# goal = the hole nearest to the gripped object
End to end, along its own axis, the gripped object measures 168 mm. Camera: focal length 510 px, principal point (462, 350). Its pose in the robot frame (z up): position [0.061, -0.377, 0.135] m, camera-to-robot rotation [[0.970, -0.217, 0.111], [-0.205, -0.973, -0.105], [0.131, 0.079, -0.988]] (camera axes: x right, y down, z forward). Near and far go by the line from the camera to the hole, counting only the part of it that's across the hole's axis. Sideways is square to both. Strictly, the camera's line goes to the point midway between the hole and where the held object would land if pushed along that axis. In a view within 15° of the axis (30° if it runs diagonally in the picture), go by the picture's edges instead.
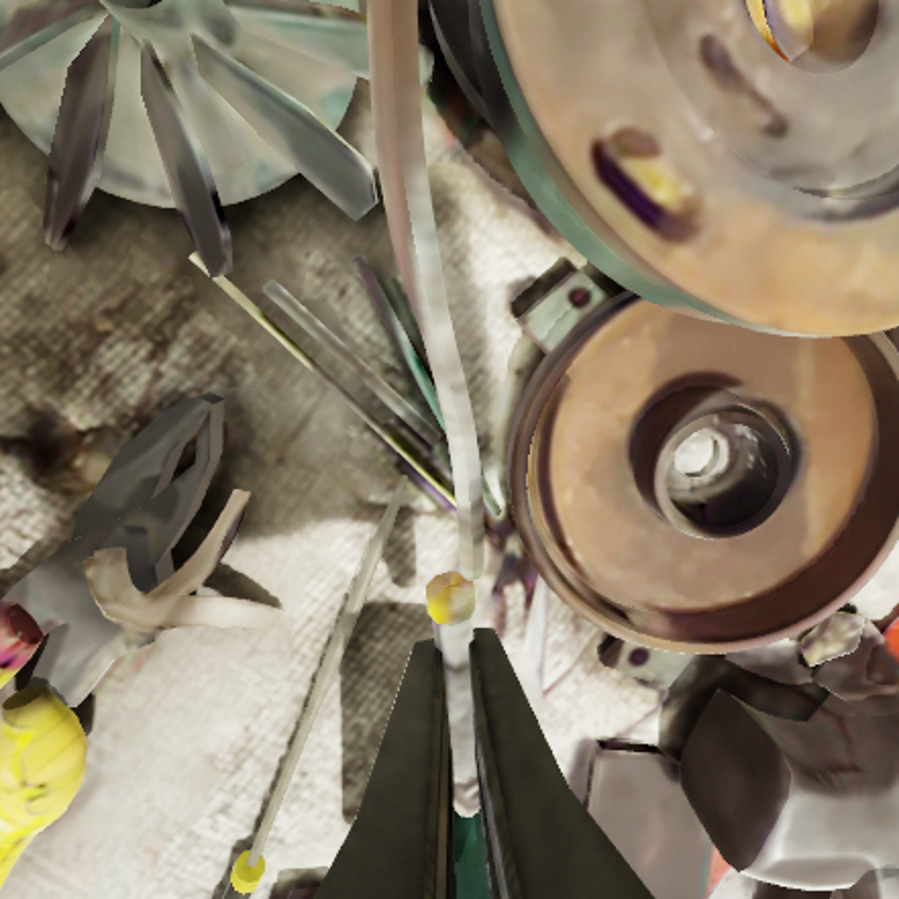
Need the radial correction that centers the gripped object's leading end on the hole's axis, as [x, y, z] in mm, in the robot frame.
[-3.2, 0.3, 1.9]
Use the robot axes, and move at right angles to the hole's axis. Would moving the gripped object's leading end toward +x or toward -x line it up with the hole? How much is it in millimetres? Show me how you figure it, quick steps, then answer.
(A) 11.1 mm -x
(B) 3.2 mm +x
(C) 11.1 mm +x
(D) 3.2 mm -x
Move to the right ≈ -1.8 mm, along [0.79, -0.46, 0.42]
Move further from the camera ≈ -3.2 mm, along [0.54, 0.17, -0.83]
x: -1.8 × 0.79 + -3.2 × 0.54 = -3.2 mm
Answer: D
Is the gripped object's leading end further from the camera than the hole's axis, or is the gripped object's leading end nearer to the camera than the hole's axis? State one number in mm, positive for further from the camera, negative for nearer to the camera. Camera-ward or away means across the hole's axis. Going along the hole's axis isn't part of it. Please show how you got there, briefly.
Leading end at (467, 805), hole at (450, 827)
Gap along the axis ≈ 3.7 mm
Pushed straight in, it lands at (464, 814)
Its miss has a component of 19.3 px further from the camera
Scale that way ≈ 6.06 px/mm
Offset = 19.3 / 6.06 = 3.2 mm
Answer: 3.2
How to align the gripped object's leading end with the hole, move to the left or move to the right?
left
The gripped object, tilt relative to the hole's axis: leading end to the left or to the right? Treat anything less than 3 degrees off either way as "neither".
right
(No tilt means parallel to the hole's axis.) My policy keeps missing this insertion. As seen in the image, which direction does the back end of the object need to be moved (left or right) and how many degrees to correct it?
Right, 14 degrees
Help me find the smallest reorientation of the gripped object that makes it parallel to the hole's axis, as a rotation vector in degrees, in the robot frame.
[8, 2, -12]
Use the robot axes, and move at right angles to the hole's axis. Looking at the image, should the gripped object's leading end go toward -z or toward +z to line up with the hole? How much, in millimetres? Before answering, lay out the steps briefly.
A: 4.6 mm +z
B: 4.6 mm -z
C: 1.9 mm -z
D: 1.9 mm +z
Move to the right ≈ -1.8 mm, along [0.79, -0.46, 0.42]
Move further from the camera ≈ -3.2 mm, along [0.54, 0.17, -0.83]
z: -1.8 × 0.42 + -3.2 × -0.83 = 1.9 mm
Answer: D
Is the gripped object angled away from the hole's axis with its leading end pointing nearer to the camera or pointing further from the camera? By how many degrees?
1 degree nearer
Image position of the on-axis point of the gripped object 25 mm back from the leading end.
(460, 718)
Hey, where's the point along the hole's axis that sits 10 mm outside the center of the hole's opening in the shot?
(458, 802)
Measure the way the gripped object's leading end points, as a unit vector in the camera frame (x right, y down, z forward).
[0.06, 0.94, 0.34]
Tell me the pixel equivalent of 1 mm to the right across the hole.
5.4
